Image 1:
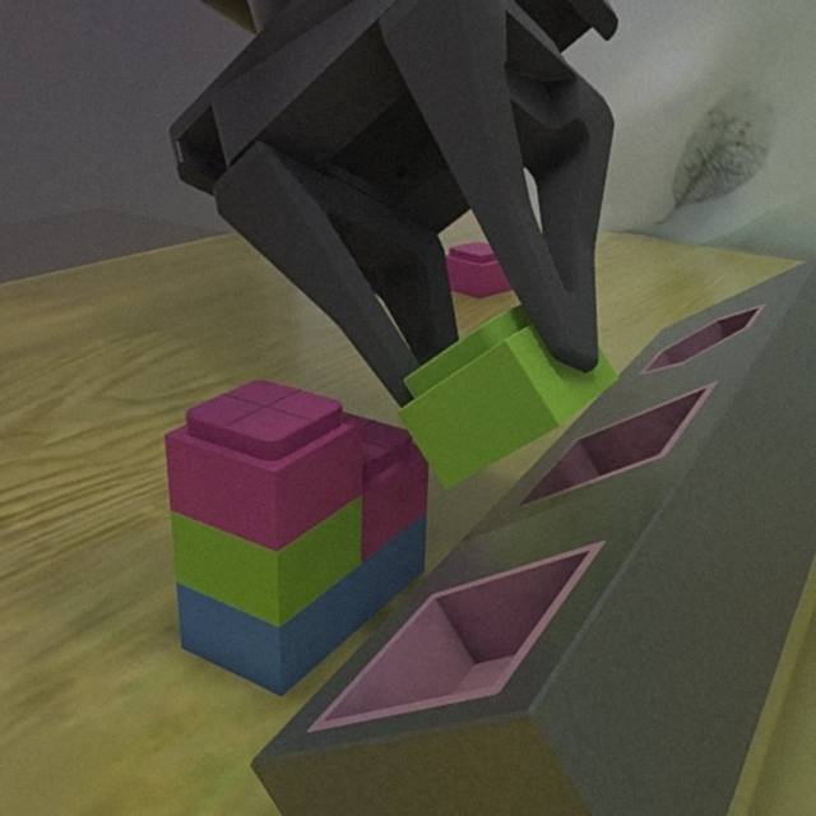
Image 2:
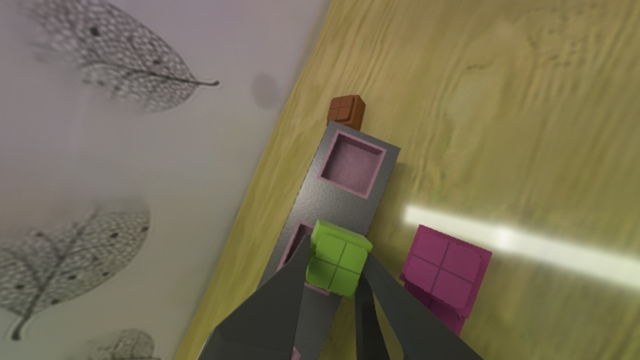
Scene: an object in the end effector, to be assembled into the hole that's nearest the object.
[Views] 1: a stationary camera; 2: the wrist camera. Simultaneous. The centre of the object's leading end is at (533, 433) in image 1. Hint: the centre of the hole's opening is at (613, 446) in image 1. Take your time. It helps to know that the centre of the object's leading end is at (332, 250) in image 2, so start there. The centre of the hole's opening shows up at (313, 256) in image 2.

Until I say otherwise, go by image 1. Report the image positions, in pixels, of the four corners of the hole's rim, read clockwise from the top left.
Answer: (578, 440), (707, 387), (659, 454), (517, 506)
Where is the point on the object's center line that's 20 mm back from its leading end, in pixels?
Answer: (482, 353)
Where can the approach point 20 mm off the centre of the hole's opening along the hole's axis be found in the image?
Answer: (567, 366)
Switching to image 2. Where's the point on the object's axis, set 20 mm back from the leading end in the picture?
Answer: (336, 262)
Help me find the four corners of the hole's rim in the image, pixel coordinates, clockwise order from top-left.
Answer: (300, 223), (346, 243), (326, 291), (279, 270)
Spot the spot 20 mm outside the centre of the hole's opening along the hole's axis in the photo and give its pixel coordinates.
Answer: (312, 265)
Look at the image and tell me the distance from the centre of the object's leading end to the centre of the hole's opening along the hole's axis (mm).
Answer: 12 mm
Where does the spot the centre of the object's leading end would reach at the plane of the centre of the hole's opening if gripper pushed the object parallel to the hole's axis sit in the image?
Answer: (331, 246)
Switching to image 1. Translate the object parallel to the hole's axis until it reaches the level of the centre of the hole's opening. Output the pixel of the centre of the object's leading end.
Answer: (561, 481)
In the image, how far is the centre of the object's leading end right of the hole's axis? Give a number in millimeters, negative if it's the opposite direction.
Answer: -13
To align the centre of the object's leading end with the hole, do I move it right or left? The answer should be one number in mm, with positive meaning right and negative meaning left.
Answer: 13
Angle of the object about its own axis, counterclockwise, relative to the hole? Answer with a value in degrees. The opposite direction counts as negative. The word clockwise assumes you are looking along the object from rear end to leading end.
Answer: 2
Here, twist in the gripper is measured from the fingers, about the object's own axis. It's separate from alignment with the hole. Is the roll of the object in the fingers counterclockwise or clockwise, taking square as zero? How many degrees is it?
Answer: clockwise, 9 degrees
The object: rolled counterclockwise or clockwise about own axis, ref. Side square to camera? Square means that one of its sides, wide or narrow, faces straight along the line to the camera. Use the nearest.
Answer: clockwise
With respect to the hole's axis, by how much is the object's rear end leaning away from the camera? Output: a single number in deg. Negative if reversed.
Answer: 6
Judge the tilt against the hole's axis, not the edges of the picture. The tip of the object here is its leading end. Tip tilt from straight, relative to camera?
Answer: 6° toward the camera.
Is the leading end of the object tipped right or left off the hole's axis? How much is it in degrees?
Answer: right, 2 degrees
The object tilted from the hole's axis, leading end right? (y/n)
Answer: yes
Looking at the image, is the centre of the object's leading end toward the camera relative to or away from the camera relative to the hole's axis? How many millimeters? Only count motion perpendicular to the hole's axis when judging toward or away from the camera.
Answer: toward, 5 mm
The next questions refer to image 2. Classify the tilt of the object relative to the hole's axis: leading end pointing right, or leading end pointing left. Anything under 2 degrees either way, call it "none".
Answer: left
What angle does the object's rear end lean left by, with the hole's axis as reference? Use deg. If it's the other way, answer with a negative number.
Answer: -3
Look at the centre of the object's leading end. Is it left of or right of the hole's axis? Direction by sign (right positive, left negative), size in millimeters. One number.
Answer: 12
